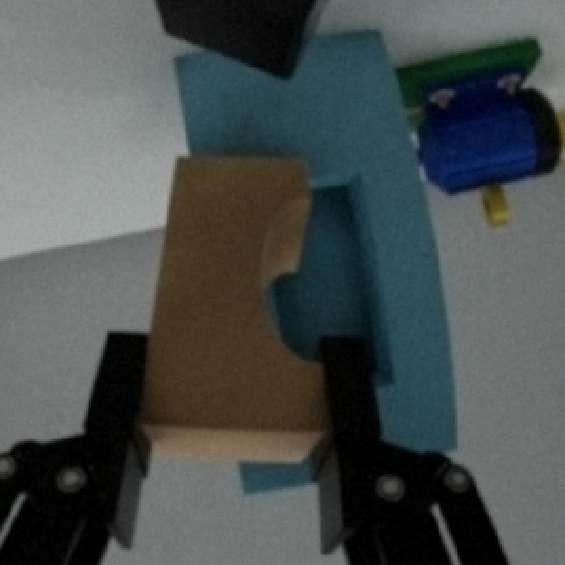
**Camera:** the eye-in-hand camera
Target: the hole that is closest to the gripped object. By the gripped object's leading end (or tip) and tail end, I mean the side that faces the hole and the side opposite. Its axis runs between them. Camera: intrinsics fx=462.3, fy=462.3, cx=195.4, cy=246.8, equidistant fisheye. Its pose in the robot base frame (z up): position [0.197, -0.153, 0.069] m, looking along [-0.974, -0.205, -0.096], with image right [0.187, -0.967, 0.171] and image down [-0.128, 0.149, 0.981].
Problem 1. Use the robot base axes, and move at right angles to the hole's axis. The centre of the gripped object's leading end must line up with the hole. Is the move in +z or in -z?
-z

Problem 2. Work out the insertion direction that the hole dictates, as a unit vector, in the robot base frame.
[-0.96, -0.28, 0.00]

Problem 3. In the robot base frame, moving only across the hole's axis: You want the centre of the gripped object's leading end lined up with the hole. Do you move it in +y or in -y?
-y

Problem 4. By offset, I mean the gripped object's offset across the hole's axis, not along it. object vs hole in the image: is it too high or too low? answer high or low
low

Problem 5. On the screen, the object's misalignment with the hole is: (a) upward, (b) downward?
(b) downward

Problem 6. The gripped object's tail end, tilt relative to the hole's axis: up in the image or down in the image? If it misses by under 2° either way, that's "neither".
Up

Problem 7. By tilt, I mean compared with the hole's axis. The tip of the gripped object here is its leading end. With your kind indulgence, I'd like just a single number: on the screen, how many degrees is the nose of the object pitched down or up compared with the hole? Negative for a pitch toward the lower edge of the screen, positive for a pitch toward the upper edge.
-31.4°

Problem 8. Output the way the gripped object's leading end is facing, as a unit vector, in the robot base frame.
[-0.85, -0.13, 0.51]

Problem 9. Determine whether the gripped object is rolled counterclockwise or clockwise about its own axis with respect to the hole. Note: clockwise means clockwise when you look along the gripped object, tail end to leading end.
Clockwise

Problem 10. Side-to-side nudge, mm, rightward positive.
24.8 mm

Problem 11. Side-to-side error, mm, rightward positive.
-24.8 mm
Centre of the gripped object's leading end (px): (235, 335)
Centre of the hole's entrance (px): (328, 287)
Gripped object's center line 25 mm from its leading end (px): (238, 278)
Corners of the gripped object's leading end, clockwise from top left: (184, 233), (293, 236), (299, 462), (159, 456)
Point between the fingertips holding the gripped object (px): (233, 370)
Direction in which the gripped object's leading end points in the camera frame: [0.06, 0.59, 0.81]
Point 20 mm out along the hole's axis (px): (345, 287)

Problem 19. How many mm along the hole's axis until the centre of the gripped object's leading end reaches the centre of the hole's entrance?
Hard to tell from nearly end-on: probably 11 to 25 mm. A look from the side would settle it.
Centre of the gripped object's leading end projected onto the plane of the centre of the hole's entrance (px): (236, 328)
